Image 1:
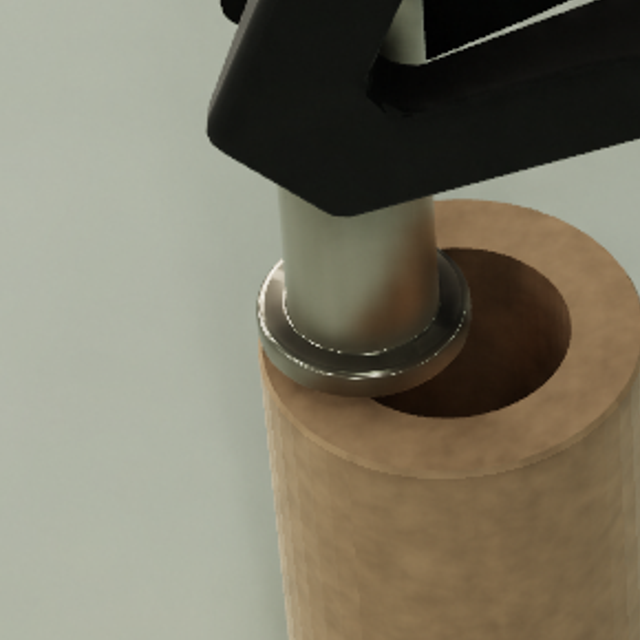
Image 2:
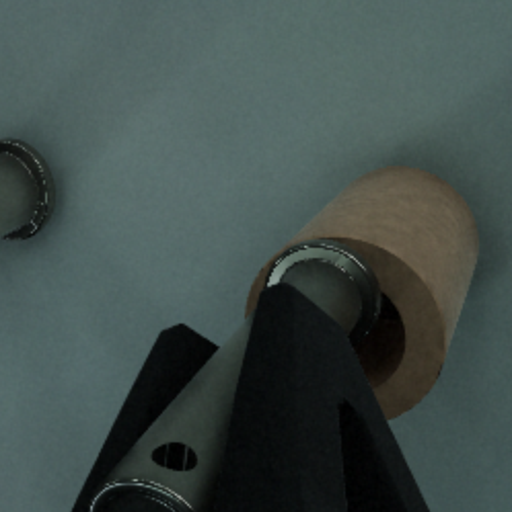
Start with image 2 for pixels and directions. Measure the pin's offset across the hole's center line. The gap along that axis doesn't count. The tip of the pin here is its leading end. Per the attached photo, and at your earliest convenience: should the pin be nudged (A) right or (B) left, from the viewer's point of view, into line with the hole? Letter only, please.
A

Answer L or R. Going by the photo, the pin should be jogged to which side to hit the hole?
R

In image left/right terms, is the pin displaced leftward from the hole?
Yes

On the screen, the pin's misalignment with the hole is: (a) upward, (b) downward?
(a) upward

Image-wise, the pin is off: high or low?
High

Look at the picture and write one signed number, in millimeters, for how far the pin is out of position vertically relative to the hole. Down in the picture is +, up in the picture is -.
-7 mm
